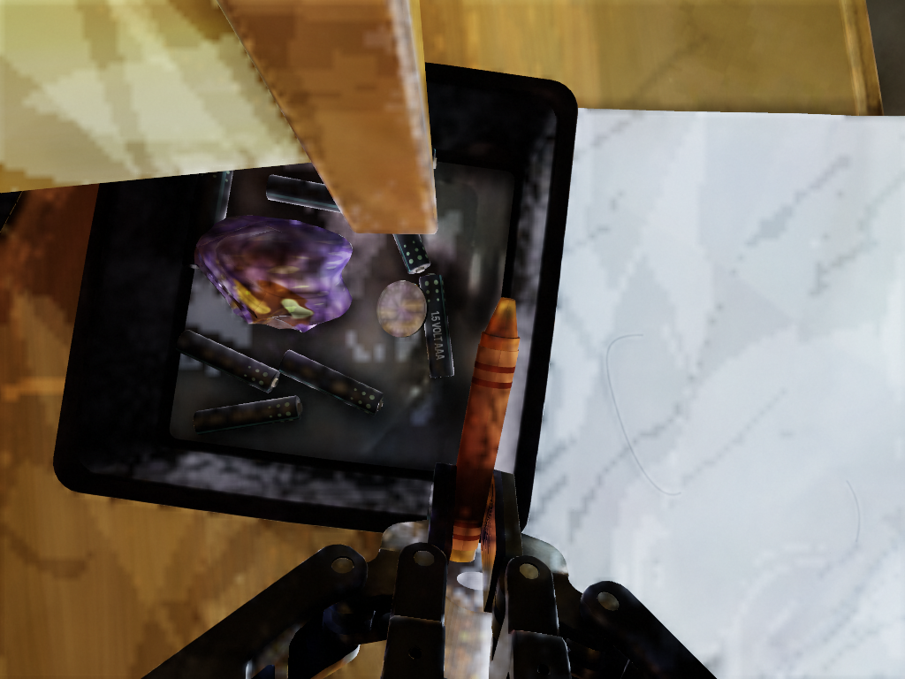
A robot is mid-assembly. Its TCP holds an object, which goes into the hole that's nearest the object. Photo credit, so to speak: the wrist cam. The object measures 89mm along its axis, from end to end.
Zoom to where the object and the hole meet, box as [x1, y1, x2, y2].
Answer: [360, 450, 560, 650]
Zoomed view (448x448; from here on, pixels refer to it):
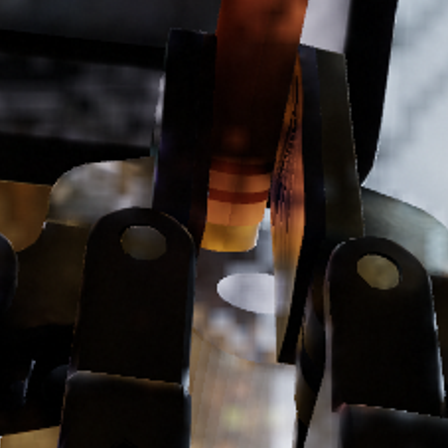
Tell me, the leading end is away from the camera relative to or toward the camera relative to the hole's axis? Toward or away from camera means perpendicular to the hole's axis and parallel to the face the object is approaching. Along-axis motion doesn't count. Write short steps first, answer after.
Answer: Leading end at (217, 240), hole at (261, 293)
Gap along the axis ≈ 13.1 mm
Pushed straight in, it lands at (205, 305)
Its miss has a component of 25.3 px toward the camera
Scale that way ≈ 5.15 px/mm
Offset = 25.3 / 5.15 = 4.9 mm
Final answer: Toward
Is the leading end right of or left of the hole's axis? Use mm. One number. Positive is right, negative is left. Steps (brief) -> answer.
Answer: Leading end at (217, 240), hole at (261, 293)
Gap along the axis ≈ 13.1 mm
Pushed straight in, it lands at (205, 305)
Its miss has a component of 52.4 px left
Scale that way ≈ 6.66 px/mm
Offset = 52.4 / 6.66 = 7.9 mm
Final answer: -7.9
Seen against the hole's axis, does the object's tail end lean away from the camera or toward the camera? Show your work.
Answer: If it were straight, the object would be seen about 45° from end-on
It's seen about 51° from end-on
Its tail end leans 51 - 45 = 6° away from the camera, so its leading end points toward the camera
Final answer: Away
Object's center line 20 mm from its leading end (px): (240, 126)
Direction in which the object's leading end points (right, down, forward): [-0.16, 0.92, 0.35]
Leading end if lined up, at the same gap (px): (275, 228)
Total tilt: 6 deg
